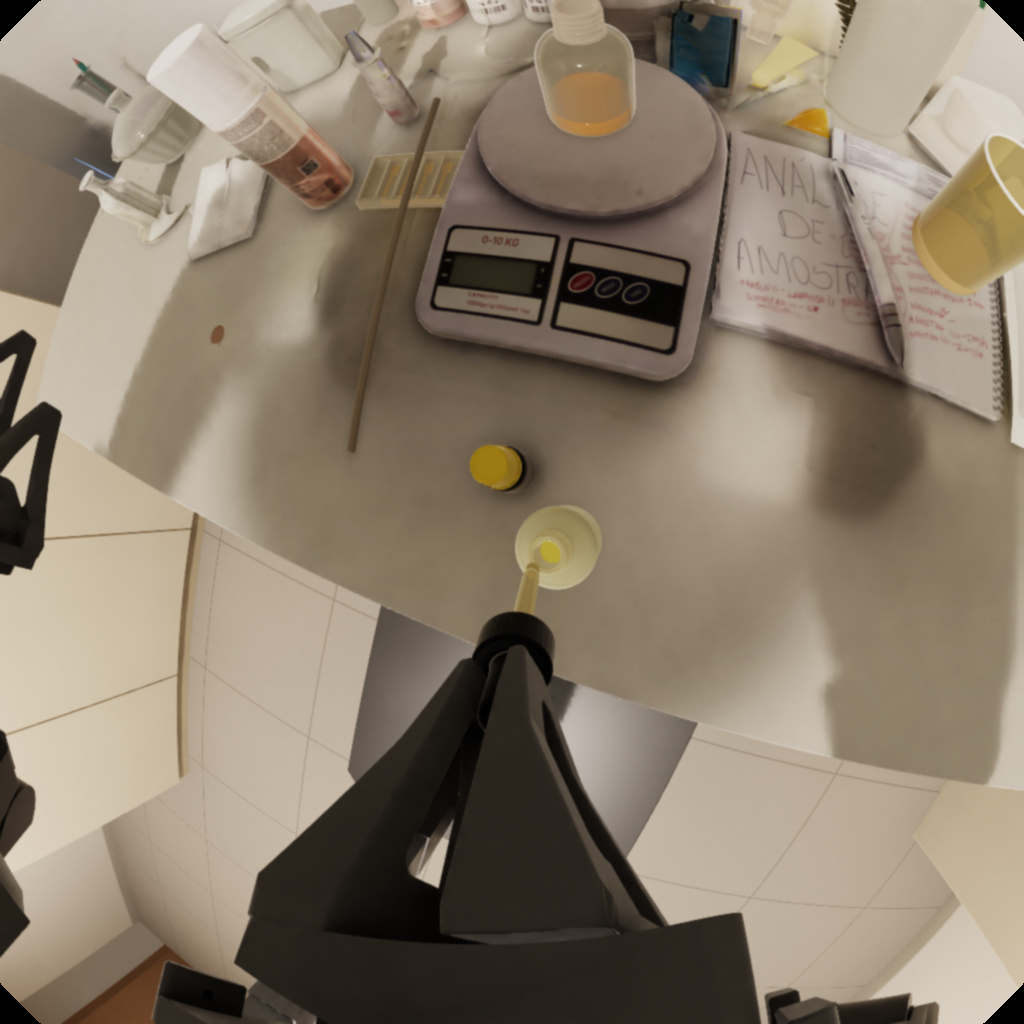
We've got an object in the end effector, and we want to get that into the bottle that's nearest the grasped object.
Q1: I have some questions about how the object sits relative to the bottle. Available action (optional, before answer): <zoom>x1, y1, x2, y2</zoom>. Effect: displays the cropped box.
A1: <zoom>480, 520, 580, 620</zoom>
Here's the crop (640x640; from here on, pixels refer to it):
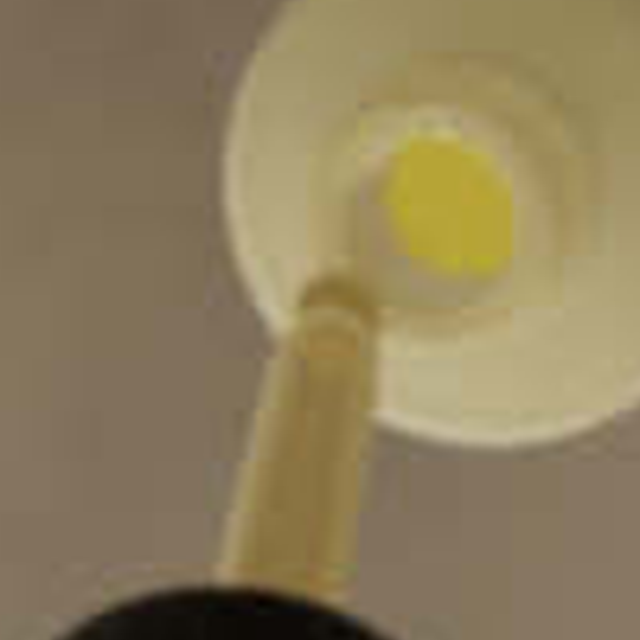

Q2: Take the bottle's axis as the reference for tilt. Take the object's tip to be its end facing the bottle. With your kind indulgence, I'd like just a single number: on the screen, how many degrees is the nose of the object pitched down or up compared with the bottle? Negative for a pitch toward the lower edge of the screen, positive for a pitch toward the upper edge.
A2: +15°

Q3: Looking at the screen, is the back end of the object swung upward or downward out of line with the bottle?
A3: downward

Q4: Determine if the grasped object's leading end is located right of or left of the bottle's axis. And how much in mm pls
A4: 5.4 mm left

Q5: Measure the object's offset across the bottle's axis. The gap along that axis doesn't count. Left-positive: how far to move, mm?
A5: -5.4 mm

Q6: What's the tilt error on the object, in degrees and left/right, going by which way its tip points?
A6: 6° left

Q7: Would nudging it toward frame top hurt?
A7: No

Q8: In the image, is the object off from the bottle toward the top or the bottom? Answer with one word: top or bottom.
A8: bottom

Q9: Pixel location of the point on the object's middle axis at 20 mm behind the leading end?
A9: (313, 428)

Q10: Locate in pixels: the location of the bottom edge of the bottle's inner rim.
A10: (428, 308)

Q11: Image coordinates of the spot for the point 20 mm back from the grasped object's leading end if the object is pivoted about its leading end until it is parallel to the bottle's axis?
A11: (276, 344)

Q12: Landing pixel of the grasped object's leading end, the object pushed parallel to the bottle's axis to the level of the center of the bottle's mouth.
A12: (348, 292)

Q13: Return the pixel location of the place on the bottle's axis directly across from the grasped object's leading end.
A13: (422, 227)
